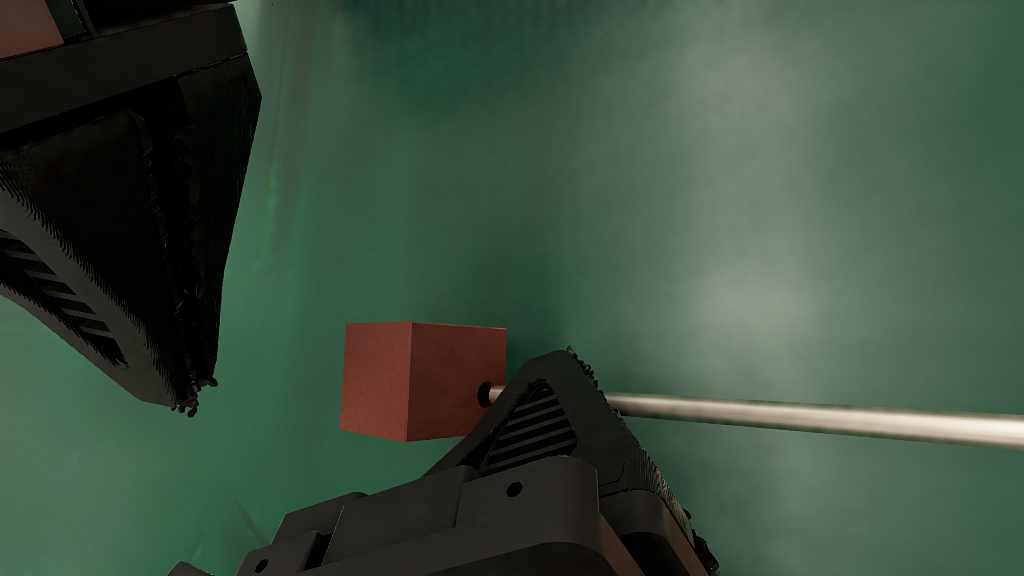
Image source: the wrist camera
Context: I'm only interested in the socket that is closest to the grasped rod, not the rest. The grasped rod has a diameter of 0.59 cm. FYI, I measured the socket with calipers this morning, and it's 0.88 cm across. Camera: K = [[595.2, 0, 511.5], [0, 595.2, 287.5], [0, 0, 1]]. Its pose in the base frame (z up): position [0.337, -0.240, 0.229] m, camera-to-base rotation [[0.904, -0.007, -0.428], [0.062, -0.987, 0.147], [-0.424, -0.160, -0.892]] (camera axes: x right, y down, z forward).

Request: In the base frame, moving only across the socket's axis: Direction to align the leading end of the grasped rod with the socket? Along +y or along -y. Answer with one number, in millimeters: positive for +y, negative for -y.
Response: 0
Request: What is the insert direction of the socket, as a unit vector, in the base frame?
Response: [-0.95, 0.00, -0.32]
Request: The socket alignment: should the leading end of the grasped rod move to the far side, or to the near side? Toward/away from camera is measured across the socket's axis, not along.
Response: Far side
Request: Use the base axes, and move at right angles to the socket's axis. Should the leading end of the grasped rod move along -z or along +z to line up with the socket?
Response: -z
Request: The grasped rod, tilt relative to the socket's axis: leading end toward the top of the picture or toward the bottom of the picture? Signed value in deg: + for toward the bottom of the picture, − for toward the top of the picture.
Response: 1.0
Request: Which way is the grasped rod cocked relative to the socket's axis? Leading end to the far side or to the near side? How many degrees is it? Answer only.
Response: Near side, 1.0°
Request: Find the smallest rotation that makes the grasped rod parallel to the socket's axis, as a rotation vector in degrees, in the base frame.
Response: [0, -1, -1]
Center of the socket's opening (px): [487, 394]
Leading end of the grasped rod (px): [494, 395]
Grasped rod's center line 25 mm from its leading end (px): [556, 399]
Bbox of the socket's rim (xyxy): [477, 381, 497, 408]
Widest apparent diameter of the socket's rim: 28 px
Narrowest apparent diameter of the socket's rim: 20 px
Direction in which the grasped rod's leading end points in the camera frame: [-0.73, 0.07, 0.68]
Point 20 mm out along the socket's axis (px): [533, 399]
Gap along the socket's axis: 5 mm
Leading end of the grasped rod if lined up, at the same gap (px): [498, 395]
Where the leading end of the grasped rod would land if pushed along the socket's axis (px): [483, 394]
